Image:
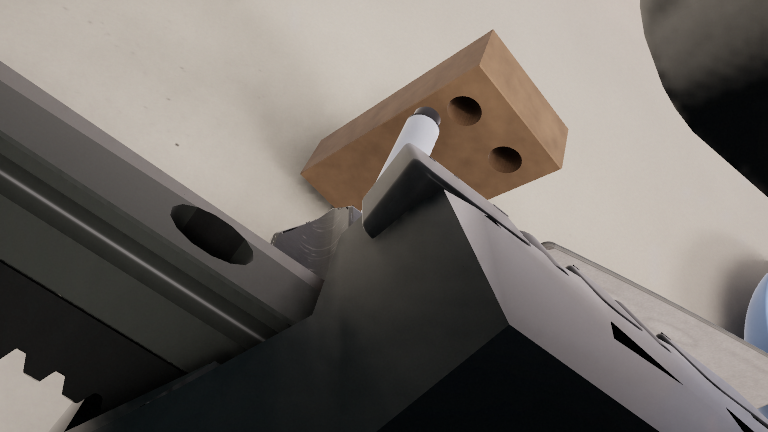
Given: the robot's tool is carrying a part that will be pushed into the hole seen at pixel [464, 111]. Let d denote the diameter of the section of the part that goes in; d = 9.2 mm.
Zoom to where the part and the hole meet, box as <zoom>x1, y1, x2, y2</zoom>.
<zoom>350, 0, 490, 140</zoom>
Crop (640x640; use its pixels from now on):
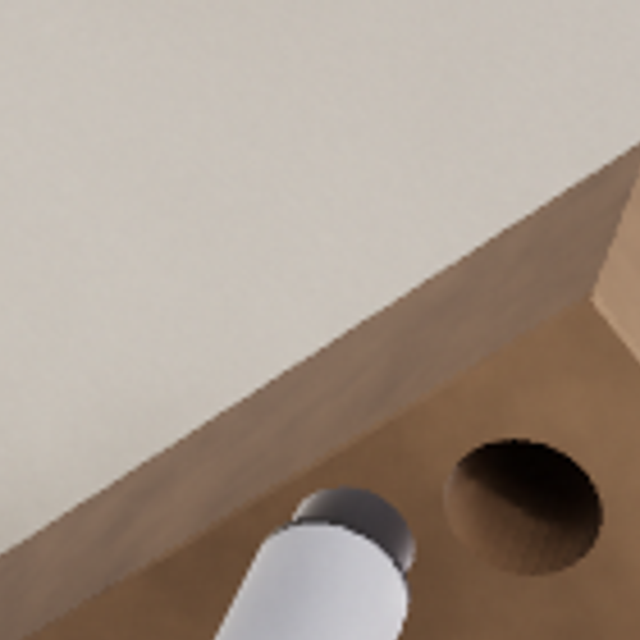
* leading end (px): (355, 534)
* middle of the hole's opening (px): (522, 508)
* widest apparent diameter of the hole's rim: 161 px
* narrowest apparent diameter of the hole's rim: 132 px
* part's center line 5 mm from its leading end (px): (332, 583)
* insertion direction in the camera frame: [0.30, -0.68, 0.67]
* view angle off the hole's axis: 36 degrees
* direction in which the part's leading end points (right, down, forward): [0.31, -0.68, 0.67]
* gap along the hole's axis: 15.2 mm
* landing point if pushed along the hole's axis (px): (417, 395)
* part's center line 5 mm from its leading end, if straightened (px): (333, 583)

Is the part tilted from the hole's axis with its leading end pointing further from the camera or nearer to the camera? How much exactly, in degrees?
0 degrees

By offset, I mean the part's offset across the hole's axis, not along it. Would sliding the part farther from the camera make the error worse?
No

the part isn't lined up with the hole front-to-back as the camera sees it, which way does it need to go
back, away from the camera
